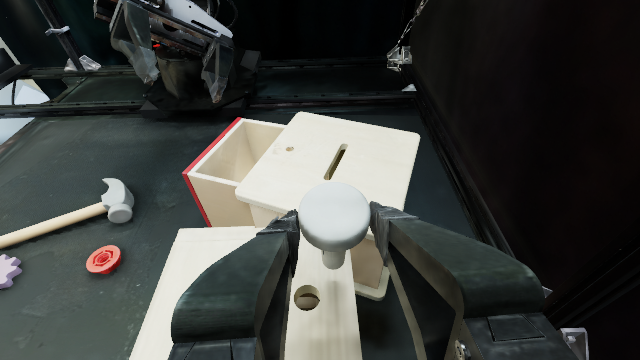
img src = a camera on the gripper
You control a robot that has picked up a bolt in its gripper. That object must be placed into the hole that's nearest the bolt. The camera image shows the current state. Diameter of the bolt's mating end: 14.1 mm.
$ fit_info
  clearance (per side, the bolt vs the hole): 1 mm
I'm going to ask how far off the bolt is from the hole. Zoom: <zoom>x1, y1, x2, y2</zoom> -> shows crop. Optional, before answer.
<zoom>250, 200, 410, 360</zoom>
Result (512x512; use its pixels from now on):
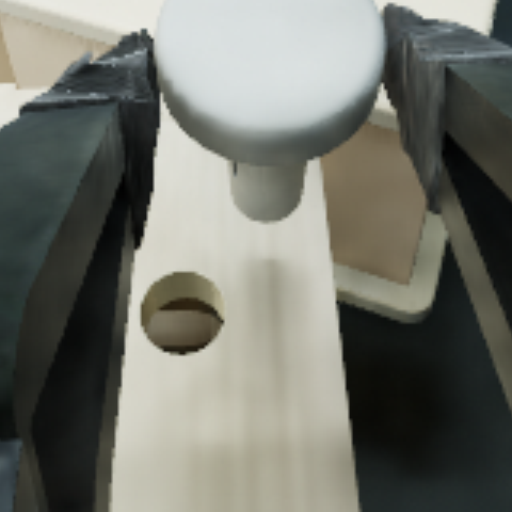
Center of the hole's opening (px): (182, 311)
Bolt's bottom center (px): (266, 188)
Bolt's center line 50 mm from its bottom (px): (269, 49)
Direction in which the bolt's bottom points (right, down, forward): [0.03, 0.62, 0.78]
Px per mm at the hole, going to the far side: 5.1
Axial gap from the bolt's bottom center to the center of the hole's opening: 18.7 mm
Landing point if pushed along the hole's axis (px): (266, 237)

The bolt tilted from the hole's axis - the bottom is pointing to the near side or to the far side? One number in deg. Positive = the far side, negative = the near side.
+7

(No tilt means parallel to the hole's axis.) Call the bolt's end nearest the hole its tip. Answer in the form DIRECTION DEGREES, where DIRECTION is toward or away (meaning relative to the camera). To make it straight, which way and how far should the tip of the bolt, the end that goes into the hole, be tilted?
toward 7

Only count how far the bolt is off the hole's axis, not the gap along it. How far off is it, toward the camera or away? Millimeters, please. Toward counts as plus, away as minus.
-14.3 mm

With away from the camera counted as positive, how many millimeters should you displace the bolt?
-14.3 mm

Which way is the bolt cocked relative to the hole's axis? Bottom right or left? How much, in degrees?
0°

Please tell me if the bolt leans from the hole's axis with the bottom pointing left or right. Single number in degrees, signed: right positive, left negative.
0
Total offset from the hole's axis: 22.4 mm
